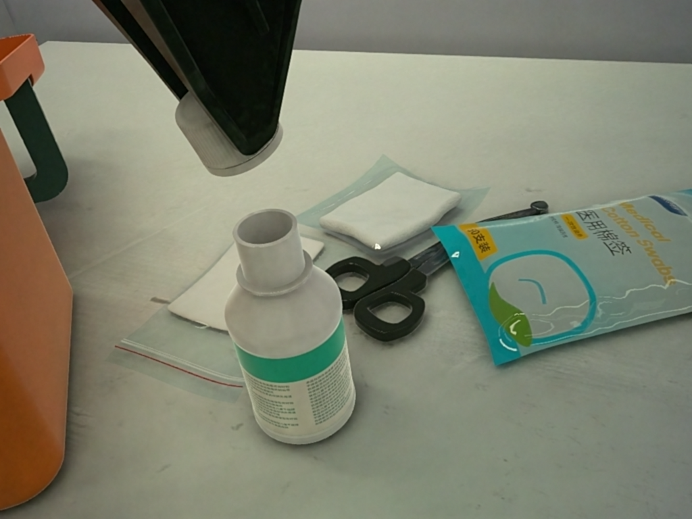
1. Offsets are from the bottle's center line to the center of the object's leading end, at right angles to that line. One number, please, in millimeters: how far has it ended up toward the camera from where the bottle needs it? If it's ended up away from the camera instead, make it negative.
-2.9 mm
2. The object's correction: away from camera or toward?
Toward the camera.
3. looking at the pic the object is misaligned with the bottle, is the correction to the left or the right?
to the right
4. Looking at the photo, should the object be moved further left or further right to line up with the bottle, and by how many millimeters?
Further right, 0.8 mm
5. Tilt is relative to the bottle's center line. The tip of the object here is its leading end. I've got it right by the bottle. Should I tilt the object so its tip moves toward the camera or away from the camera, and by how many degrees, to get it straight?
Tip toward the camera, 6°
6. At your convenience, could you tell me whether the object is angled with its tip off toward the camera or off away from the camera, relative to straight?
Away
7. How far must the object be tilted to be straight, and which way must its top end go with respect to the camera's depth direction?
6 degrees, top end away from the camera
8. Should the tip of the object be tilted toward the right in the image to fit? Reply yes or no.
no
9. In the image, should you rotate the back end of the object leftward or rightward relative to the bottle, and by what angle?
Rightward, 16°
